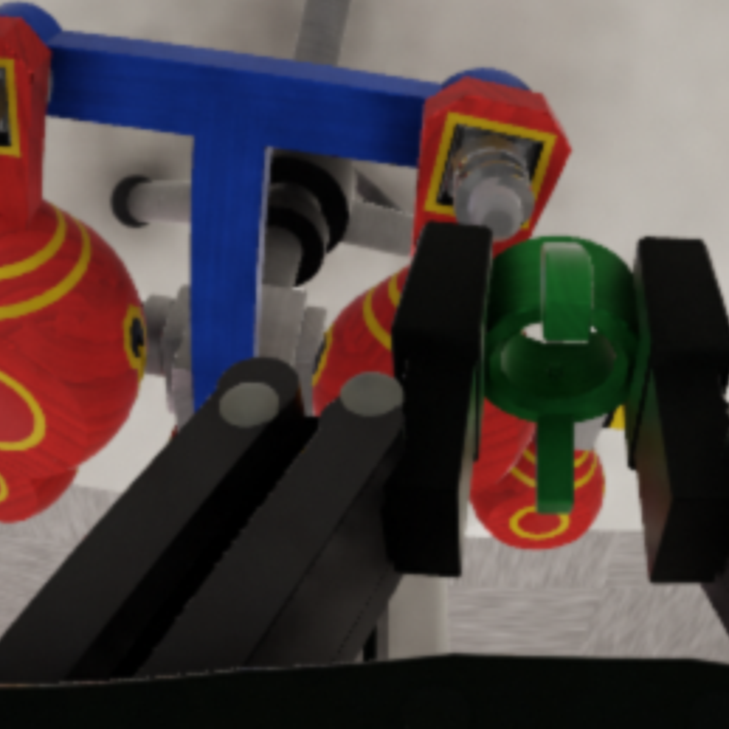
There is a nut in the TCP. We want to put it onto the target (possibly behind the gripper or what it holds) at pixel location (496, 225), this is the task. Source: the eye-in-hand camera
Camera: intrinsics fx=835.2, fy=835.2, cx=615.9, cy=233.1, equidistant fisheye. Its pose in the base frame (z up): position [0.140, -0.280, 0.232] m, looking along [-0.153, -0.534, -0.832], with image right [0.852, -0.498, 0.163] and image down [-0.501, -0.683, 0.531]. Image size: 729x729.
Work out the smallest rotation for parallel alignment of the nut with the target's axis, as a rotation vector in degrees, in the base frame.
[-2, 7, 0]

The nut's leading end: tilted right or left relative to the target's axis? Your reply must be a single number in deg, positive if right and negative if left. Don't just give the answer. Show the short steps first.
Leading end at x=556, y=297
10 mm back along its center line: x=558, y=362
If it were straight, that would be at x=567, y=355
The difference has a component of 9.7 px left
At about 9.87 px/mm, that's 9.7 / 9.87 = 1.0 mm
Its back end leans asin(1.0 / 10) = 6° that way, so its leading end points right
Answer: 6

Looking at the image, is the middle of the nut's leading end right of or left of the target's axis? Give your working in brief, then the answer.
Leading end at x=556, y=297, target at x=496, y=225
Gap along the axis ≈ 18.8 mm
Pushed straight on, it lands at x=541, y=210
Its miss has a component of 47.0 px right
Scale that way ≈ 7.72 px/mm
Offset = 47.0 / 7.72 = 6.1 mm
Answer: Right

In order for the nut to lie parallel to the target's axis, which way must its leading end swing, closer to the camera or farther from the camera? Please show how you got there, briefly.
Leading end at x=556, y=297
10 mm back along its center line: x=558, y=362
If it were straight, that would be at x=567, y=355
The difference has a component of 6.6 px farther from the camera
At about 7.41 px/mm, that's 6.6 / 7.41 = 0.9 mm
Its back end leans asin(0.9 / 10) = 5° that way, so its leading end points closer to the camera
Answer: Farther

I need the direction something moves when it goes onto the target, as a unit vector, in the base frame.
[0.00, 0.00, -1.00]

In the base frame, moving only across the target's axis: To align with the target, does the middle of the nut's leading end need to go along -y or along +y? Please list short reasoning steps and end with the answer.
Move right ≈ -6.1 mm, along [0.88, -0.47, 0.00]
Move farther from the camera ≈ 1.4 mm, along [-0.47, -0.88, 0.00]
y: -6.1 × -0.47 + 1.4 × -0.88 = 1.6 mm
Answer: +y

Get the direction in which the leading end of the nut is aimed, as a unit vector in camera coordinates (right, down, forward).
[-0.07, -0.61, 0.79]

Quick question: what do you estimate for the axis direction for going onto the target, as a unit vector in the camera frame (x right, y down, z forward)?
[-0.16, -0.53, 0.83]

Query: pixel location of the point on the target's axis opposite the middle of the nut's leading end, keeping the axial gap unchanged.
x=503, y=313

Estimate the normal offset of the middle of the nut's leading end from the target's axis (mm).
6.2
